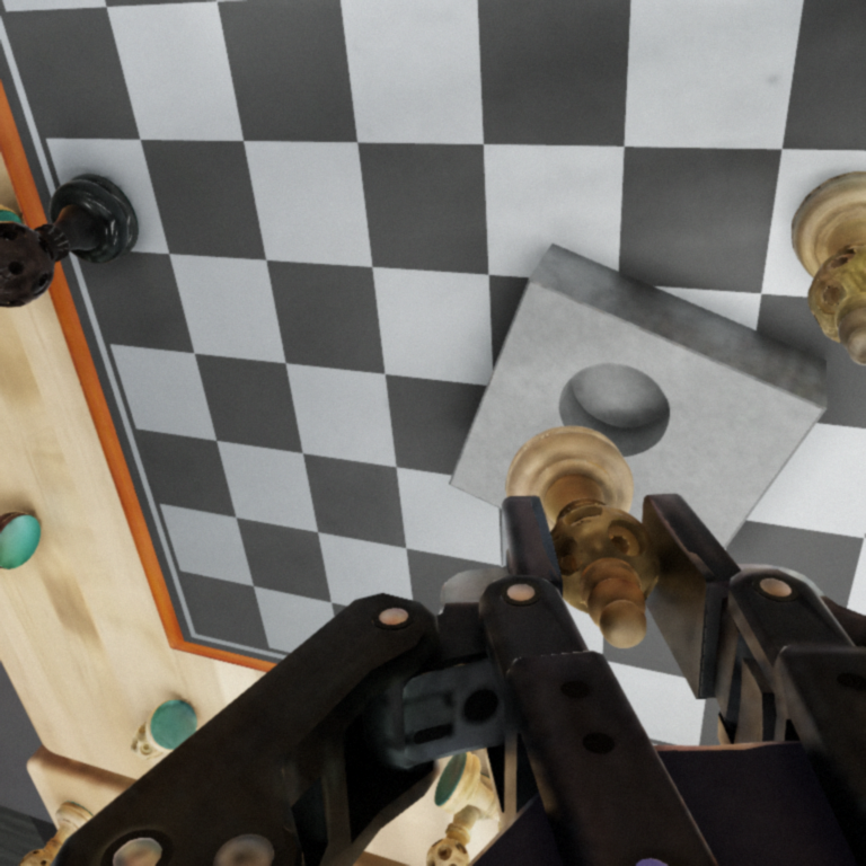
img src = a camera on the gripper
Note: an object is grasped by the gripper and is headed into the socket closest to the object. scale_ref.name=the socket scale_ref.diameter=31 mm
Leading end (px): (565, 480)
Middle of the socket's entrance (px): (613, 411)
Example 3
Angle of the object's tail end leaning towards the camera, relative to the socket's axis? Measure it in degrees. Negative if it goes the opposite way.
20
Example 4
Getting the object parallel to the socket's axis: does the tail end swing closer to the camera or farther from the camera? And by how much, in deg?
20° farther
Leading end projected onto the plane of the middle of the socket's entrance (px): (606, 378)
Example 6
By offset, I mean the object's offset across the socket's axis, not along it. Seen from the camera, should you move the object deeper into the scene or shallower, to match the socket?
Deeper
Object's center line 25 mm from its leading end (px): (581, 525)
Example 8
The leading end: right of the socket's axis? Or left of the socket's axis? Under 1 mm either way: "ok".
Left
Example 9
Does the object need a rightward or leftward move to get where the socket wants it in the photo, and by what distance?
Rightward, 5 mm
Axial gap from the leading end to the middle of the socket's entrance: 50 mm
